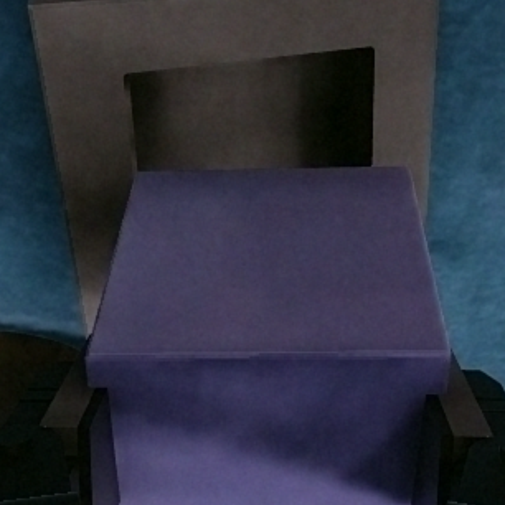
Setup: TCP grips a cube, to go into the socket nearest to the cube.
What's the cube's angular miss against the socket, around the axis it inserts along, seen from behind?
2 degrees clockwise
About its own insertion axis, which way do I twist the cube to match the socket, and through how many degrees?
Counterclockwise, through 2 degrees.
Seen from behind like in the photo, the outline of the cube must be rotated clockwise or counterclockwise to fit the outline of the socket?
counterclockwise
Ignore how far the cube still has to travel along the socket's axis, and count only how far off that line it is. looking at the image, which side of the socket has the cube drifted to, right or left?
left
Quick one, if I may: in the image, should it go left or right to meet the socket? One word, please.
right
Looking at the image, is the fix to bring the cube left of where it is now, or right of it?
The fix is to bring it right.
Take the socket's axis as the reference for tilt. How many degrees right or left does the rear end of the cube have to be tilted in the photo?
8° right.
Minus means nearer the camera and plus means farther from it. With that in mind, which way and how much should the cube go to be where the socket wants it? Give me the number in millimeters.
-5.8 mm
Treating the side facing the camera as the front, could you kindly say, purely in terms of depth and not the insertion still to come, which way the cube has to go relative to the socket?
Toward the front
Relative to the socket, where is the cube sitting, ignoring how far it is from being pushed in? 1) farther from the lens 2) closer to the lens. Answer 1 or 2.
1
